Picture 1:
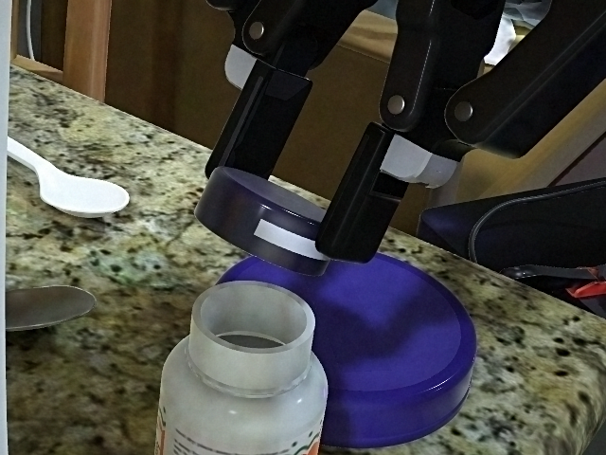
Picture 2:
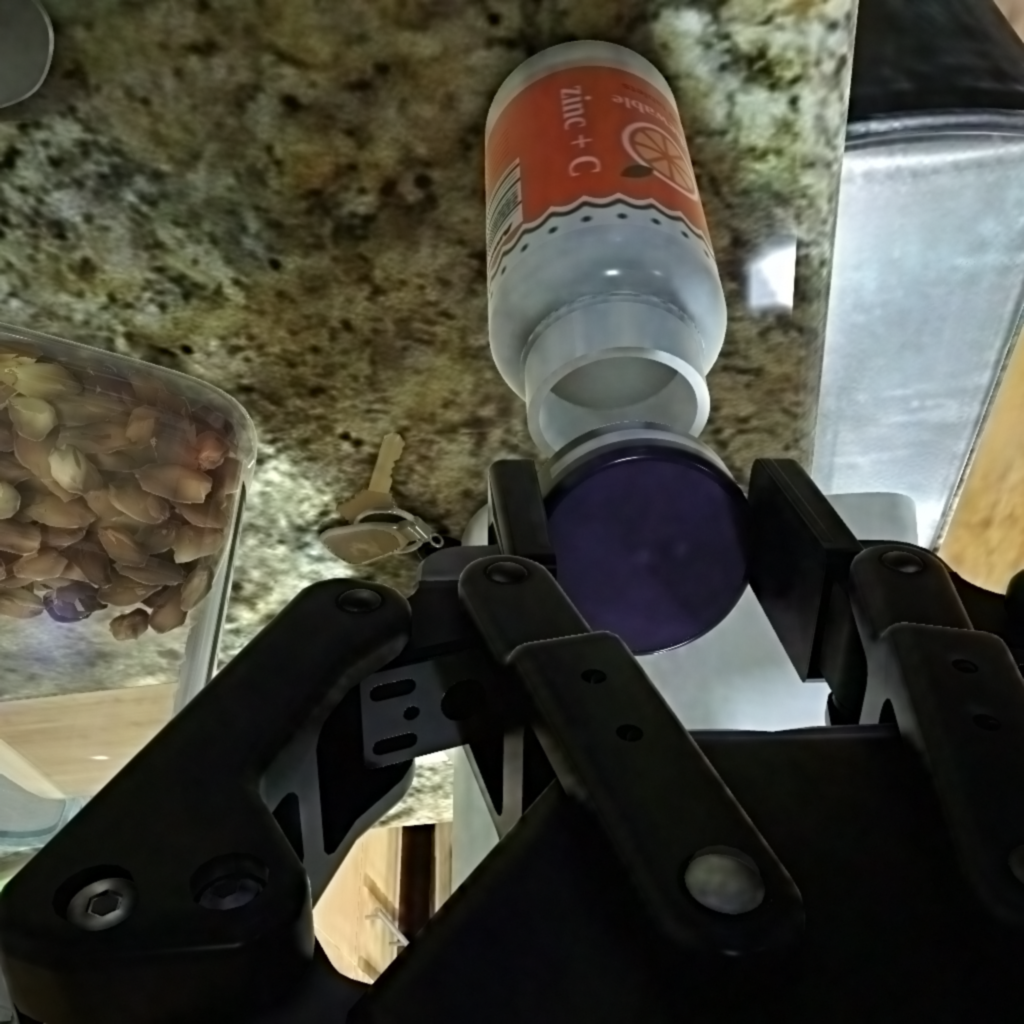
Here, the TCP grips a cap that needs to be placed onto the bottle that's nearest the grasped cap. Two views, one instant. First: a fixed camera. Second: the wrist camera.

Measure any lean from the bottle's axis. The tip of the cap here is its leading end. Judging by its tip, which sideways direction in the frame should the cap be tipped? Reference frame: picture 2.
Right
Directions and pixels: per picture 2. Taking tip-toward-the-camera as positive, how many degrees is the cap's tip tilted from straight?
-27 degrees
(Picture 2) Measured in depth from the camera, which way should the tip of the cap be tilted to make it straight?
Toward the camera
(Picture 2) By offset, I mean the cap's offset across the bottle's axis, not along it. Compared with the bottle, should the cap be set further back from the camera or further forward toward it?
Further forward
